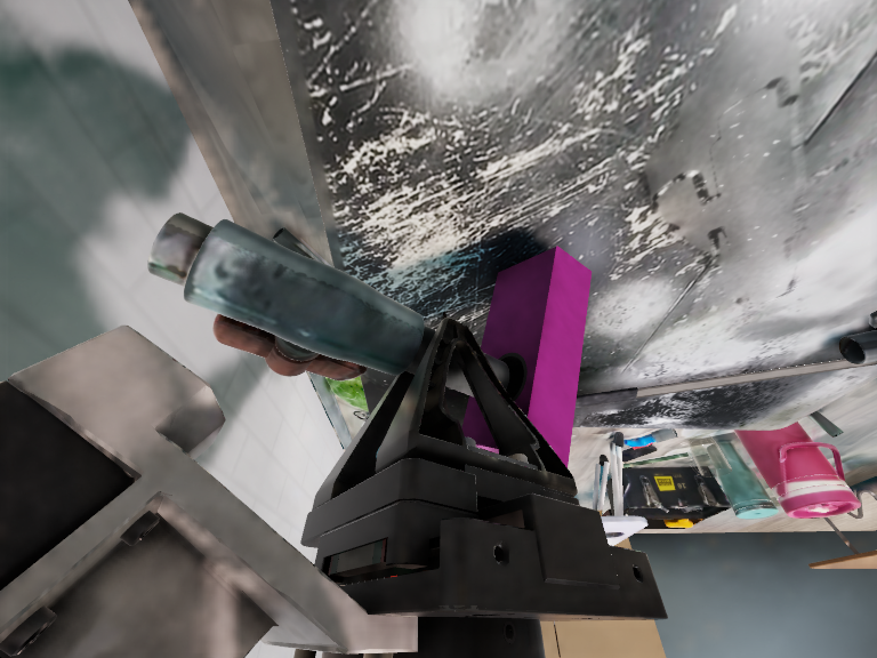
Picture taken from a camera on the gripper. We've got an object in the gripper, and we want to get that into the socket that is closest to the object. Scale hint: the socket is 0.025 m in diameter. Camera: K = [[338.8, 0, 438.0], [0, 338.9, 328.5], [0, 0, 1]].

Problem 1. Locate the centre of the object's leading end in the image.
(494, 381)
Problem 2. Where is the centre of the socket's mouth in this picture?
(505, 379)
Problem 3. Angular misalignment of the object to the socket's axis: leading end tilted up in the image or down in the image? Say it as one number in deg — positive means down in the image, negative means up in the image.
-0.7
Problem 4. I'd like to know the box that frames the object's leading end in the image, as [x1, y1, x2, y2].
[480, 361, 510, 402]
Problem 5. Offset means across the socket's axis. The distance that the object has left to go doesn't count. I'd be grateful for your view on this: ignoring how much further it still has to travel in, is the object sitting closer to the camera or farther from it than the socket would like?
farther
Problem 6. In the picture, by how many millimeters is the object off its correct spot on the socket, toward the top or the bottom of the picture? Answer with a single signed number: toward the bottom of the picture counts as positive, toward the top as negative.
+3.1 mm
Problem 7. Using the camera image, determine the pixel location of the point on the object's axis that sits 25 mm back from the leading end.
(455, 364)
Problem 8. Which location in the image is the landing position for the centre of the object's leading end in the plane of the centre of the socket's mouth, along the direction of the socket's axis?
(499, 383)
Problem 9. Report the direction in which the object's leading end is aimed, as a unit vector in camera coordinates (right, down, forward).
[0.82, 0.38, 0.43]
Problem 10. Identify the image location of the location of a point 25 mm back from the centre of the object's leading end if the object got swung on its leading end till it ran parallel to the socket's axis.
(455, 364)
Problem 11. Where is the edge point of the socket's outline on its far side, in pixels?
(491, 373)
